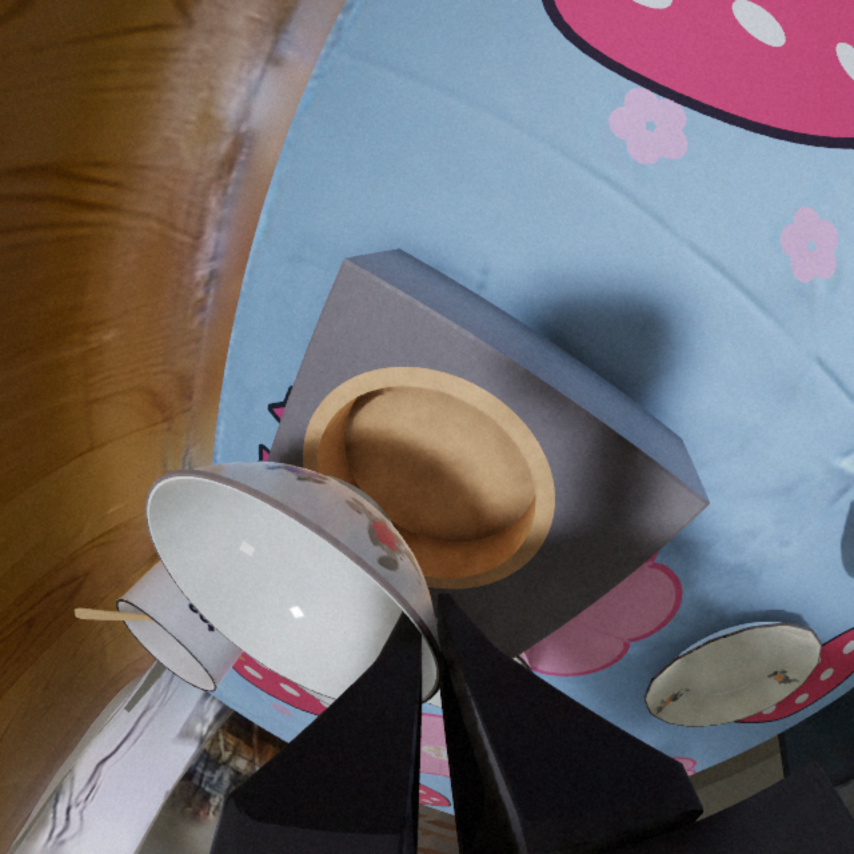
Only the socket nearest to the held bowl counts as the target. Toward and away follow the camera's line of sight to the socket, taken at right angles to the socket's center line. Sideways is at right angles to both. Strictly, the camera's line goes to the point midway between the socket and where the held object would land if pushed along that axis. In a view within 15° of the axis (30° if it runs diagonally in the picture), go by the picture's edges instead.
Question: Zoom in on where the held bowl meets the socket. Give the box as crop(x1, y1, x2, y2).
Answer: crop(150, 280, 640, 770)
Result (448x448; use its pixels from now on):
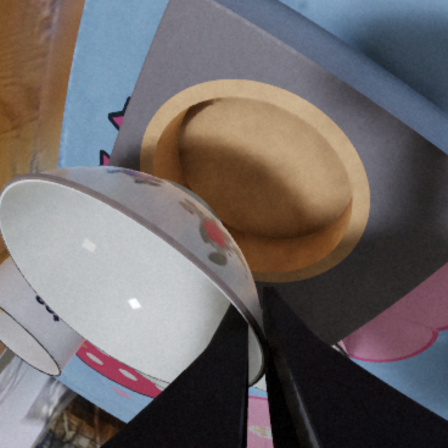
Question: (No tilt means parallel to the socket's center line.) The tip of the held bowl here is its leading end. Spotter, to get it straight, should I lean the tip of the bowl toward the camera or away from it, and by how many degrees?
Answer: Away from the camera, 4°
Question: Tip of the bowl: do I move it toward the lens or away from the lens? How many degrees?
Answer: Away from the lens, 4°
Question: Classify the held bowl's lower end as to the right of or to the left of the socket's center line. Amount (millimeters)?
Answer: left, 16 mm
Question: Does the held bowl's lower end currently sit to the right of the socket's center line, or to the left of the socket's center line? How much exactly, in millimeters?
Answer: left, 16 mm
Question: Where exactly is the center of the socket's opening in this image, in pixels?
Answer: (246, 196)
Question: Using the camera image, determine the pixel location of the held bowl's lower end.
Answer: (172, 225)
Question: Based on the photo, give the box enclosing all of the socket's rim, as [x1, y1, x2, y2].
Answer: [153, 97, 352, 272]
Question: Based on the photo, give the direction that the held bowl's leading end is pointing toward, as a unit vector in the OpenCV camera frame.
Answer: [0.32, -0.48, 0.81]
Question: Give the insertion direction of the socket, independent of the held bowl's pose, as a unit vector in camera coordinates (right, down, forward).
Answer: [0.29, -0.43, 0.85]
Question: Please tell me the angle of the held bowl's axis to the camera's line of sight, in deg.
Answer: 53 deg
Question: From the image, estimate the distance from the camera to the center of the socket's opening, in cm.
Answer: 14.7 cm
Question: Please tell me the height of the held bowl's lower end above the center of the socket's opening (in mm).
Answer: 24 mm
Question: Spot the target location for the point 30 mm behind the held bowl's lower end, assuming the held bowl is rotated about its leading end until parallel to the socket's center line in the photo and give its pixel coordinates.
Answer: (127, 287)
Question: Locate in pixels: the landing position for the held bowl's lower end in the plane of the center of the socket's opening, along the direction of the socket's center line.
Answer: (201, 187)
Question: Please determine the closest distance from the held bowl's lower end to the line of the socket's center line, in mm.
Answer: 18 mm
